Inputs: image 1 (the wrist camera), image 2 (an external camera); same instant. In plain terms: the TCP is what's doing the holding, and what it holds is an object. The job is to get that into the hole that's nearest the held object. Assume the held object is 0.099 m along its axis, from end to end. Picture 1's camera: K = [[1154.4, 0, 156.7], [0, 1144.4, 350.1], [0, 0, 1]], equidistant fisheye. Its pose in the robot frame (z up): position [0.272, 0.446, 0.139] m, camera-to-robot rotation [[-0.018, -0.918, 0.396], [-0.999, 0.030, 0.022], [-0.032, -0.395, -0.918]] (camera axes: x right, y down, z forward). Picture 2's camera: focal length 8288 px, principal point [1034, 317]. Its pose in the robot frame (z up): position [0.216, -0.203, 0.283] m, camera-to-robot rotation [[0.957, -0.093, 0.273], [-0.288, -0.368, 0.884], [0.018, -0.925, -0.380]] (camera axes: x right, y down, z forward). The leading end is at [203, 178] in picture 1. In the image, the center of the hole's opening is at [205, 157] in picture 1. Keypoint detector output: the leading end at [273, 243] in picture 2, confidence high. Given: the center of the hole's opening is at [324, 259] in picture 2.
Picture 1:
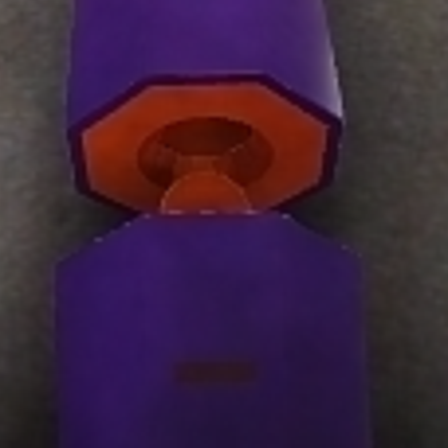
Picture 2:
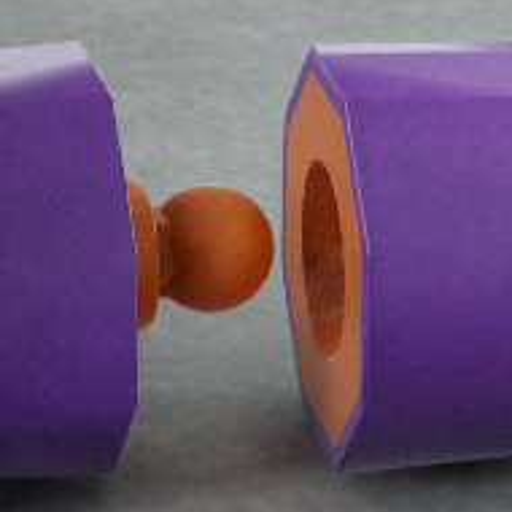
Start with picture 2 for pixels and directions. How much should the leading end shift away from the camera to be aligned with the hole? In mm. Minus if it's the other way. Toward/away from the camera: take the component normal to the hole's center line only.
0.2
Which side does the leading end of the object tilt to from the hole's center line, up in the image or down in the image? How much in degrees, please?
0°
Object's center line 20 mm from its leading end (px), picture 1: [209, 324]
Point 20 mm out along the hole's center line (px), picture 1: [211, 297]
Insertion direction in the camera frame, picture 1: [-0.02, -0.91, 0.41]
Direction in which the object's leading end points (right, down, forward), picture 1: [-0.02, -0.91, 0.41]
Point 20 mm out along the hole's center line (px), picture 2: [92, 276]
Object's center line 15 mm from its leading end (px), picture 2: [99, 256]
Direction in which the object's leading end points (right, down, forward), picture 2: [0.96, -0.08, 0.28]
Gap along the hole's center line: 4.4 mm
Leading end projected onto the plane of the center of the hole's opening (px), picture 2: [323, 240]
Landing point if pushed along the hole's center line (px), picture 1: [201, 150]
